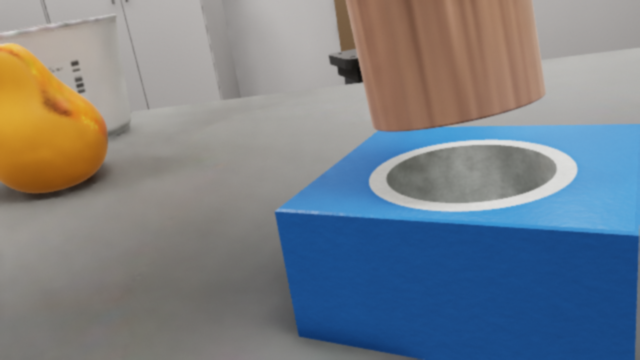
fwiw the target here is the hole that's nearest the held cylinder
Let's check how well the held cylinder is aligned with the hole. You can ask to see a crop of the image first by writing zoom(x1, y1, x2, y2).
zoom(300, 10, 640, 350)
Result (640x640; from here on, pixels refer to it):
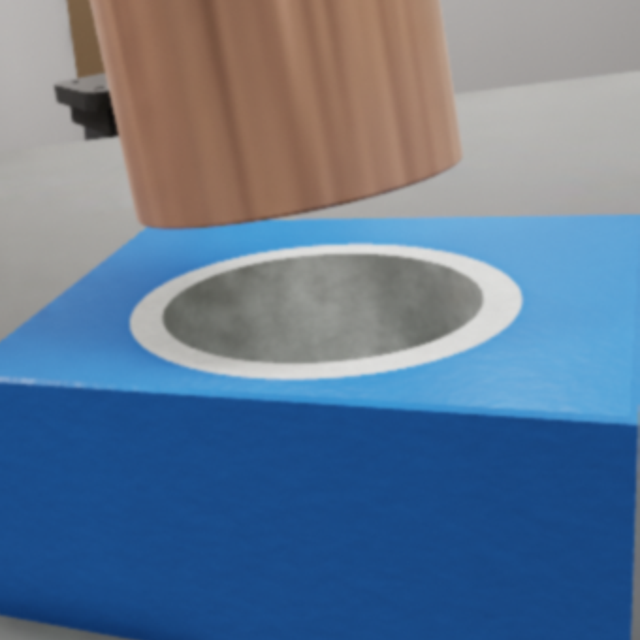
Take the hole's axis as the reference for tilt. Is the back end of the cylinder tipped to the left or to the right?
left
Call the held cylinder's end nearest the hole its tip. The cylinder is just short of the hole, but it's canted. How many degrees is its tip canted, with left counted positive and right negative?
-5.8°
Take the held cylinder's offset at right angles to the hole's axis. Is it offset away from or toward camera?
Toward
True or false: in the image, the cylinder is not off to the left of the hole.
False
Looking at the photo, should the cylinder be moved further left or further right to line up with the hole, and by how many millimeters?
Further right, 2 mm
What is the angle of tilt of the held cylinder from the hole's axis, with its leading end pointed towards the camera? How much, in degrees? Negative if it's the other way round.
5.6
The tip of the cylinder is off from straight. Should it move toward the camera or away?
away
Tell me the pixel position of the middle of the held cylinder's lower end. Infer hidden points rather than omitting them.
(294, 187)
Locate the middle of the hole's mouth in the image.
(316, 302)
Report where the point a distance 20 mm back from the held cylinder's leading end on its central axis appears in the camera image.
(267, 42)
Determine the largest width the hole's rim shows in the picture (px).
321 px
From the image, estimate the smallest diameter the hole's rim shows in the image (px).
108 px
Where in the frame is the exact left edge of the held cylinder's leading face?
(138, 218)
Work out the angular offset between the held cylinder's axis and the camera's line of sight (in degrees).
81.4°
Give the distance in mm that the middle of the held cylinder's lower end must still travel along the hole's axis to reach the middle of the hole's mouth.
18 mm
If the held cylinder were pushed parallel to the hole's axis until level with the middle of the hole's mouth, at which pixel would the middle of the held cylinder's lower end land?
(303, 311)
